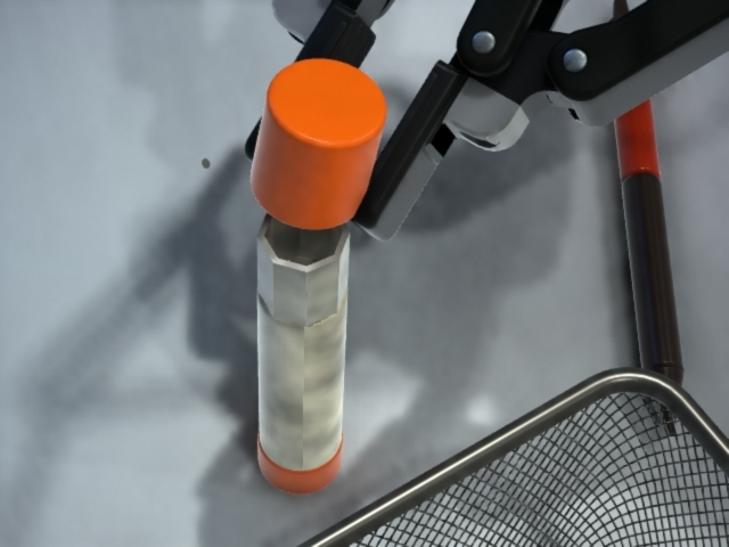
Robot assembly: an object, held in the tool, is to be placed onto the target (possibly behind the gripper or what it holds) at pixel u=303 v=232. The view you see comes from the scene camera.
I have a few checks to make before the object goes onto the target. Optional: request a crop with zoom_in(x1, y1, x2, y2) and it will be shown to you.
zoom_in(160, 50, 410, 300)
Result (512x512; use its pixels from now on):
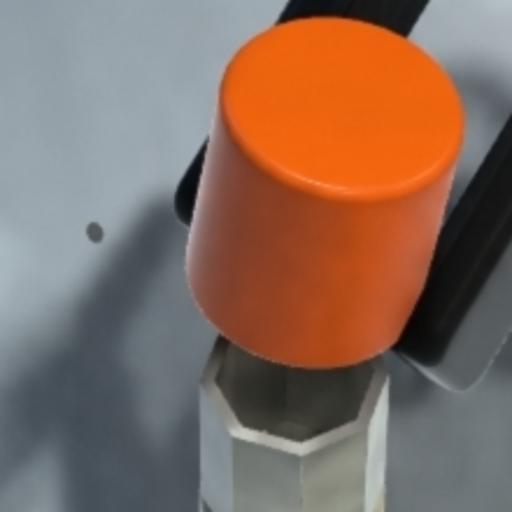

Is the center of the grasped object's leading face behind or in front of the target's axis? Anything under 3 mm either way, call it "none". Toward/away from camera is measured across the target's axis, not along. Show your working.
Lower end at [302, 281], target at [293, 374]
Gap along the axis ≈ 3.8 mm
Pushed straight on, it lands at [301, 302]
Its miss has a component of 72.7 px away from the viewer
Scale that way ≈ 8.15 px/mm
Offset = 72.7 / 8.15 = 8.9 mm
Answer: Behind

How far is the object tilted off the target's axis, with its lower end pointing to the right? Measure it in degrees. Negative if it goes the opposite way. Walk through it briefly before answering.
Lower end at [302, 281]
20 mm back along its center line: [333, 147]
If it were straight, that would be at [305, 164]
The difference has a component of 28.1 px to the right
At about 10.16 px/mm, that's 28.1 / 10.16 = 2.8 mm
Its rear end leans asin(2.8 / 20) = 8° that way, so its lower end points to the left
Answer: -8

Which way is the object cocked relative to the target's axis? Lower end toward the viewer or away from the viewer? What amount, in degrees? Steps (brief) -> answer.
If it were straight, the object would be seen about 35° from end-on
It's seen about 42° from end-on
Its rear end leans 42 - 35 = 7° away from the viewer, so its lower end points toward the viewer
Answer: Toward, 7 deg

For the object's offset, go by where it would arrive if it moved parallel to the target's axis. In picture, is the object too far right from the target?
Yes

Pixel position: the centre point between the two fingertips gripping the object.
[316, 301]

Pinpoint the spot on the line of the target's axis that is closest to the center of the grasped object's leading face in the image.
[294, 354]
